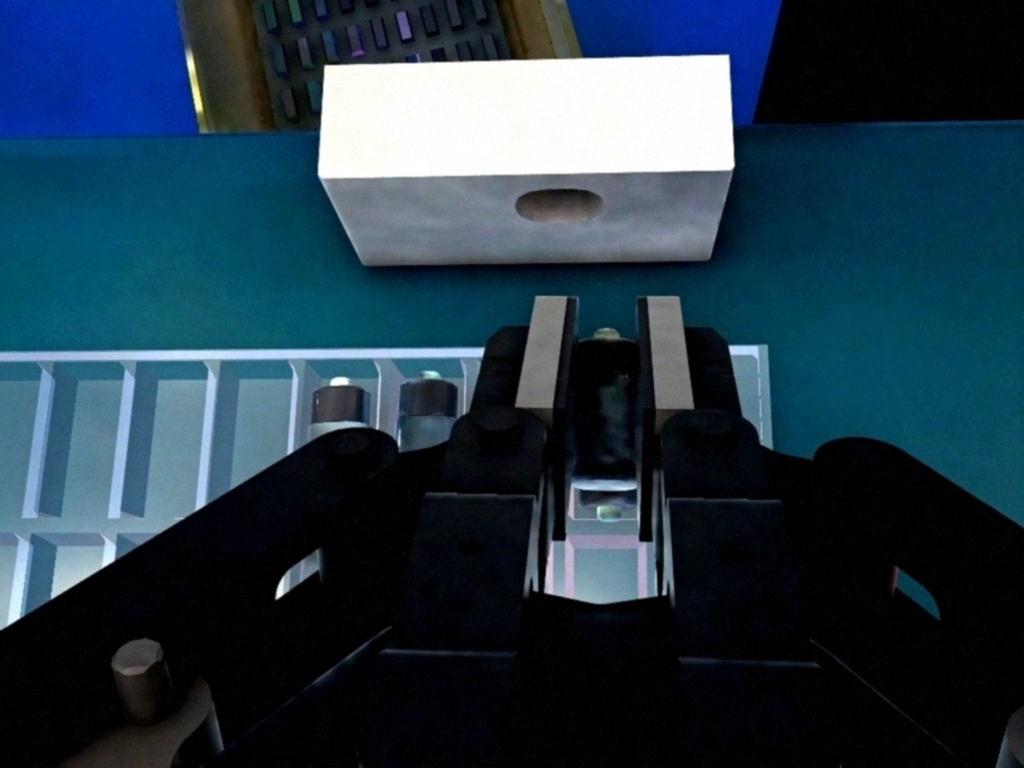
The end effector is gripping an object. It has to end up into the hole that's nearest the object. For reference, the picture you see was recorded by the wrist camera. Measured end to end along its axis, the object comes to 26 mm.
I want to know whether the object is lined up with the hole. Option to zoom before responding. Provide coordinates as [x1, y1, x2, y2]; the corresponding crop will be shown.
[300, 50, 810, 560]
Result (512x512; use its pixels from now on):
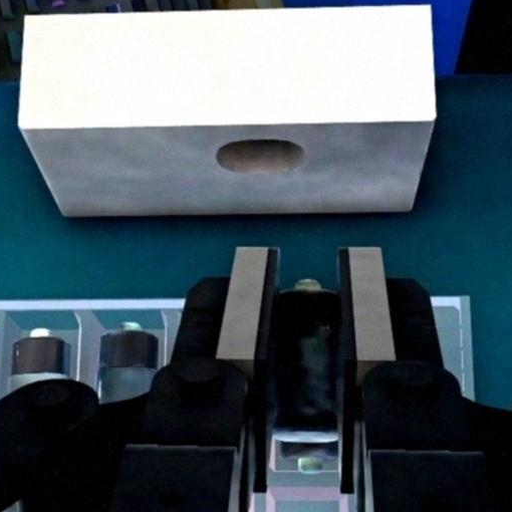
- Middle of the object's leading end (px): (307, 282)
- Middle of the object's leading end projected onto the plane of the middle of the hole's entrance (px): (305, 145)
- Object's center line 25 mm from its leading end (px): (306, 428)
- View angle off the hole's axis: 65°
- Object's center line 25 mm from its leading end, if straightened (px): (309, 428)
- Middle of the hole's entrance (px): (260, 157)

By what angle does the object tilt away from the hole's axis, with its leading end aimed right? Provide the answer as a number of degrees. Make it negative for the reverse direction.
+1
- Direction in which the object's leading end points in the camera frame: [0.03, -0.96, 0.28]
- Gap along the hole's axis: 25.2 mm

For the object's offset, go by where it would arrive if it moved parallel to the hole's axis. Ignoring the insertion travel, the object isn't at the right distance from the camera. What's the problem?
It's too close to the camera.

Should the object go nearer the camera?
No
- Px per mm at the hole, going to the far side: 2.4
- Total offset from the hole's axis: 9.0 mm
